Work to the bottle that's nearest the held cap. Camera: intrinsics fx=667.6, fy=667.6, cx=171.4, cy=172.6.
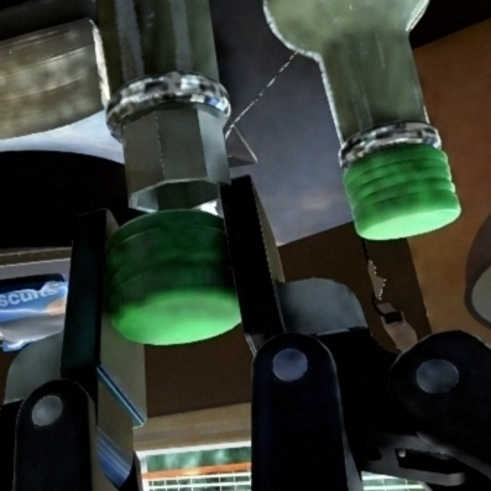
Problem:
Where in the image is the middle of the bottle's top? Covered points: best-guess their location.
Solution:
(180, 196)
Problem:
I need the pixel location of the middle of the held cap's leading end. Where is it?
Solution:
(170, 238)
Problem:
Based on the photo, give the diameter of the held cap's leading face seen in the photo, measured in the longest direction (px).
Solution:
131
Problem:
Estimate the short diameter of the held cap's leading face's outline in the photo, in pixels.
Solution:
61
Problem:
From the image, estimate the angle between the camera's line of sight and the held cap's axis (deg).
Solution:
63
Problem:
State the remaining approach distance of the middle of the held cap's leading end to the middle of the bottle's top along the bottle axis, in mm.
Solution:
7 mm
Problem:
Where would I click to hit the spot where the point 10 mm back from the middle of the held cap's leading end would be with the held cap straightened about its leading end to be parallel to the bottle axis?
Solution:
(176, 289)
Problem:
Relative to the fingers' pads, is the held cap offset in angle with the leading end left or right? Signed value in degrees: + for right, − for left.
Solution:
0
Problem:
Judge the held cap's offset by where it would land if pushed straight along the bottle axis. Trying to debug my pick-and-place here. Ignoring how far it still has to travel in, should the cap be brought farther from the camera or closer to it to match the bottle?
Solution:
Closer
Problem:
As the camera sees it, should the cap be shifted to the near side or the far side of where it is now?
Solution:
the near side
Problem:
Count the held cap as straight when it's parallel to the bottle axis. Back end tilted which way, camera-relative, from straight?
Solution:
Toward the camera.
